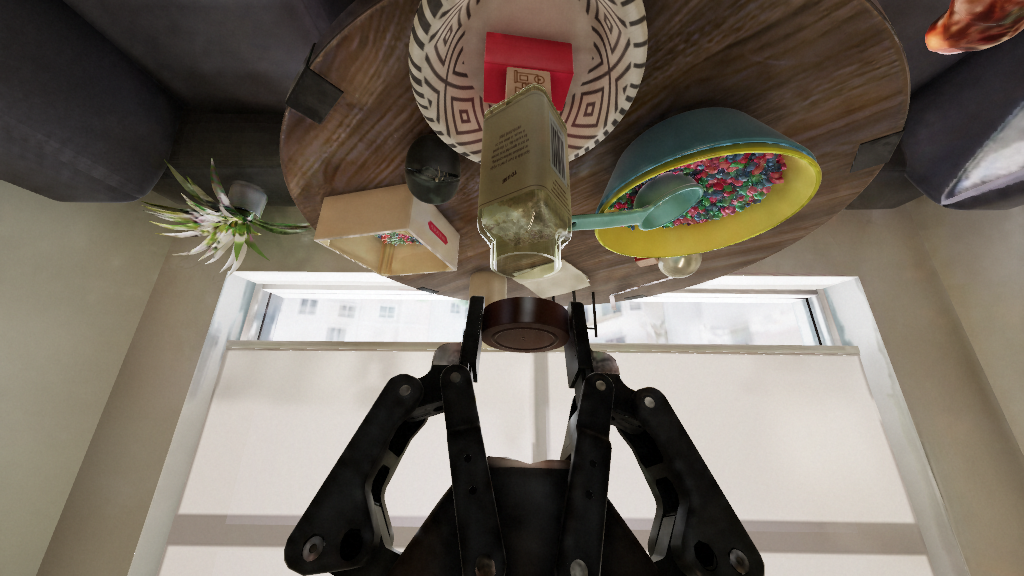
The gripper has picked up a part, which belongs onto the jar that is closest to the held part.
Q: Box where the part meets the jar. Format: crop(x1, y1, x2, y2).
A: crop(440, 220, 580, 360)
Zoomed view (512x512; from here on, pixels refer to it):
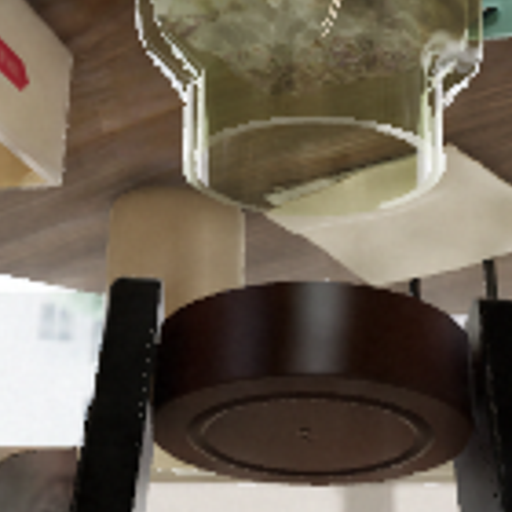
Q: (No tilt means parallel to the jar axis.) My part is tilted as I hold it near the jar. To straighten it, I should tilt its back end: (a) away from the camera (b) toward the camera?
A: a
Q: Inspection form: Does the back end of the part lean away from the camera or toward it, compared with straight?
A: The back end leans 10.5° toward the camera.
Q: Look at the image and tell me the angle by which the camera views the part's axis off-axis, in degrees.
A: 66.5°
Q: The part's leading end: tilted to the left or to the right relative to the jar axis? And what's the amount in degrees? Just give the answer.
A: Right, 0.5°
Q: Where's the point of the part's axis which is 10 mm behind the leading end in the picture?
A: [309, 421]
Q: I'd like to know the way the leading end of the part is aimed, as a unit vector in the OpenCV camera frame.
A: [0.03, -0.87, 0.48]
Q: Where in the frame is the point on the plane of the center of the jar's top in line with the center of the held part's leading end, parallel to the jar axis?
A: [311, 171]
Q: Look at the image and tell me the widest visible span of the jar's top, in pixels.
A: 259 px
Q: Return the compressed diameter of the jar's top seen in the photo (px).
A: 101 px
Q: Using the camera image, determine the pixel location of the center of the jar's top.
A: [312, 172]
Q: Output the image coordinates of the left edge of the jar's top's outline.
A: [183, 171]
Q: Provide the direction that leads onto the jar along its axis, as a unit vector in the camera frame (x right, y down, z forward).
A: [0.02, -0.95, 0.32]
